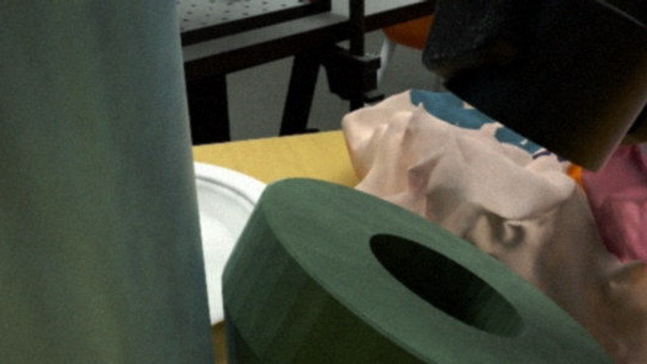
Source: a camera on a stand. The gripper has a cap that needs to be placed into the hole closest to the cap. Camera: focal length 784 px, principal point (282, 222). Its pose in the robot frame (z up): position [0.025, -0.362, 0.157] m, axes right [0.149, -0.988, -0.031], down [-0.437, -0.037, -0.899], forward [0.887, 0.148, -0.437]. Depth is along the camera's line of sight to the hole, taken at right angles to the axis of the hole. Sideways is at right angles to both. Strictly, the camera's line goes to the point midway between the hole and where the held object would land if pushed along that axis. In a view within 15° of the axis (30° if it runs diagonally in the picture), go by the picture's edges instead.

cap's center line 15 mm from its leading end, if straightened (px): (558, 63)

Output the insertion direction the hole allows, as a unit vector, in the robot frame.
[-0.15, 0.46, -0.88]

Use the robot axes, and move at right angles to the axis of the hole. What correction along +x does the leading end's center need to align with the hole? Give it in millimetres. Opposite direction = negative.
-6.1

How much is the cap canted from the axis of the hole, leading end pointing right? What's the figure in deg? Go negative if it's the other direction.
-1
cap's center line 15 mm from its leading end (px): (559, 64)
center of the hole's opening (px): (446, 282)
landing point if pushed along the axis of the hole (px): (433, 266)

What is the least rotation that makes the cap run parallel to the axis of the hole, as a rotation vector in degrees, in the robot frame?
[-1, 0, 0]
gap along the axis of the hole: 35.6 mm
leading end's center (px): (518, 127)
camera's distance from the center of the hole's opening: 17.5 cm

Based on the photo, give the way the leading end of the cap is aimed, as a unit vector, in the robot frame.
[-0.15, 0.48, -0.87]
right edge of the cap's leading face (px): (599, 174)

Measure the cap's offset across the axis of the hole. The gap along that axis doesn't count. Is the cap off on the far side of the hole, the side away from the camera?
Yes

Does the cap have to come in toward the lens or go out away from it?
in
